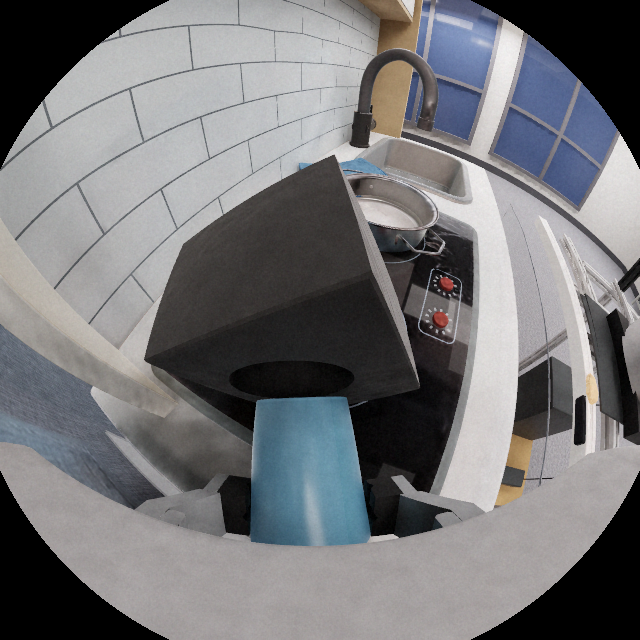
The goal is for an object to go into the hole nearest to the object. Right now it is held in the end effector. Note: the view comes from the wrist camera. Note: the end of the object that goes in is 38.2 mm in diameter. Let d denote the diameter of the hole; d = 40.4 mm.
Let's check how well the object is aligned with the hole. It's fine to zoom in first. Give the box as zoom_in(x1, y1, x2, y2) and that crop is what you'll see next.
zoom_in(130, 230, 480, 580)
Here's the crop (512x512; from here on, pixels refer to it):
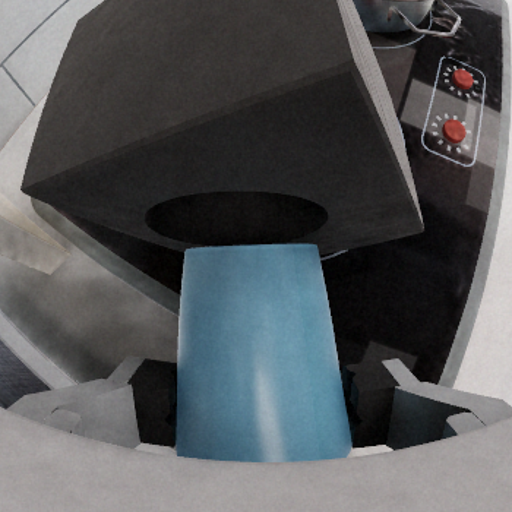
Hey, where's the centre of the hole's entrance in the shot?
[236, 225]
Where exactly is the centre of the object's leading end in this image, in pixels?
[251, 249]
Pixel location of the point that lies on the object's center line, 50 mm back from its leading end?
[263, 439]
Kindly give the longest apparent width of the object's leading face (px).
133 px
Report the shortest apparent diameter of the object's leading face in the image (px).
8 px
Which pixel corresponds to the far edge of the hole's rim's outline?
[238, 246]
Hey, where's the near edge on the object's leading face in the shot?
[252, 244]
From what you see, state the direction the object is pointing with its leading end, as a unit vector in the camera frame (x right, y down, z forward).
[-0.06, -0.93, 0.37]
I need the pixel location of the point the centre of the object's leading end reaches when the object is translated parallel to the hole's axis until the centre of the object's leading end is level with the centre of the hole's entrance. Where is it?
[250, 235]
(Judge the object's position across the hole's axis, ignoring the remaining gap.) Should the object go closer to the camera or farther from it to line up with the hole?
Closer
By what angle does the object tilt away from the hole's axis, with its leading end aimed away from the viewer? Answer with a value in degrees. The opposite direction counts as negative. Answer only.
-10
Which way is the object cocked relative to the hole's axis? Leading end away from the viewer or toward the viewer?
Toward
